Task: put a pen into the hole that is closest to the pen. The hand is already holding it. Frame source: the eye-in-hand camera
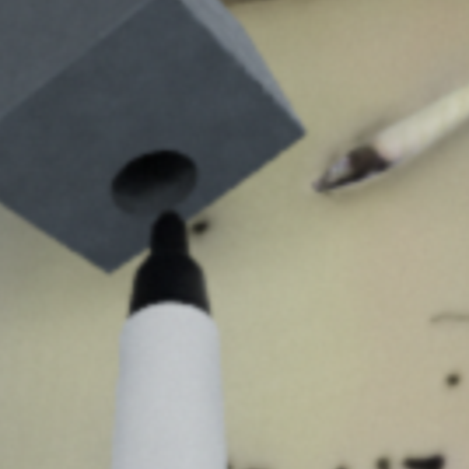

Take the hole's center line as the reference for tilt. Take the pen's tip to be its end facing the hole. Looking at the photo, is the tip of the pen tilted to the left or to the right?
To the right.
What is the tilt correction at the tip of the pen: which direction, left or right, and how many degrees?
Left, 13°
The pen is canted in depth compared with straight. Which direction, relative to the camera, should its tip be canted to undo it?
Toward the camera
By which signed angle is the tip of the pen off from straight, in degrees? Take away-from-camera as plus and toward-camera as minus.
+11°
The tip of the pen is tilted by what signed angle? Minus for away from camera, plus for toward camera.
-11°
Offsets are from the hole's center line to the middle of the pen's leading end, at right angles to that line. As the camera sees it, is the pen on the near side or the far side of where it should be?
the near side
